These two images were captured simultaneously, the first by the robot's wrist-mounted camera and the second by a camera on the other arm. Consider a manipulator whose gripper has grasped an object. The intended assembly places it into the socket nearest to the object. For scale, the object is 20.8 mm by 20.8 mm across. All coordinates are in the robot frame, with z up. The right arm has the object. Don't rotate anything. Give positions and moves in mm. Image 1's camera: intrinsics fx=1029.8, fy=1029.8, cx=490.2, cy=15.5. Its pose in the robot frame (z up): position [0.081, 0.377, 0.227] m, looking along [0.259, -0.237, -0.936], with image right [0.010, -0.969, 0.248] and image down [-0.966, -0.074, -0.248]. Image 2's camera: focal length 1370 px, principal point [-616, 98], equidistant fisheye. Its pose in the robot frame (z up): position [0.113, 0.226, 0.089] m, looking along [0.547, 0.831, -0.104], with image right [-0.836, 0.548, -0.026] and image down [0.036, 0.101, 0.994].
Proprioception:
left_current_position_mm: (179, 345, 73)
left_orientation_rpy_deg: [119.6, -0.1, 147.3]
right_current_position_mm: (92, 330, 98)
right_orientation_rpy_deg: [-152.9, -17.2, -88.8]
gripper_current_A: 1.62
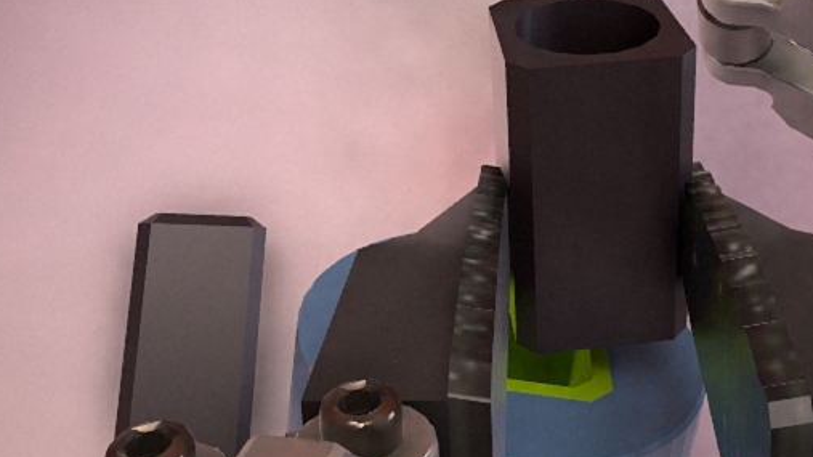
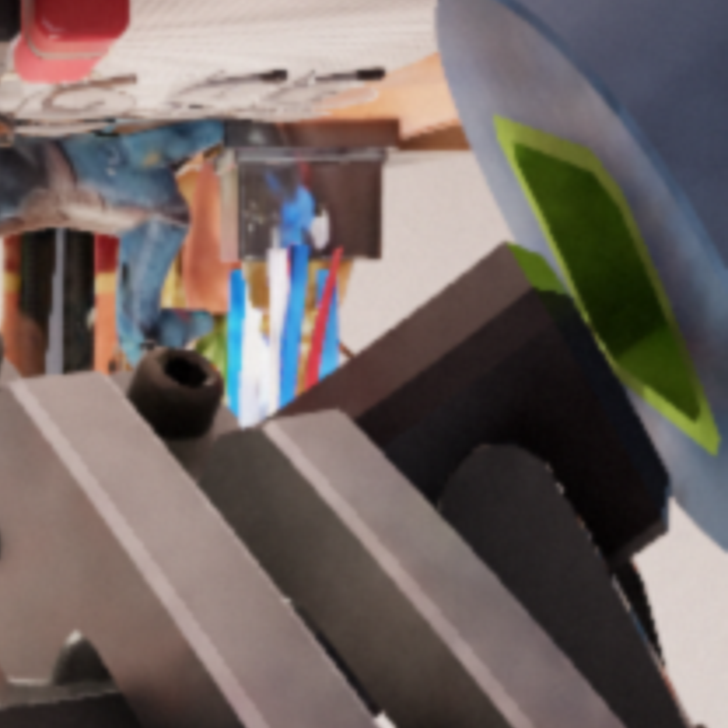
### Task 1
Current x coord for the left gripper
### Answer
179
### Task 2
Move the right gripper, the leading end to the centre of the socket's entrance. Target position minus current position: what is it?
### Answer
(-3, 10, -6)
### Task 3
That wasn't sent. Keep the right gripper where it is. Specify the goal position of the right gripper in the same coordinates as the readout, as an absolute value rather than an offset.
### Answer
(92, 330, 98)
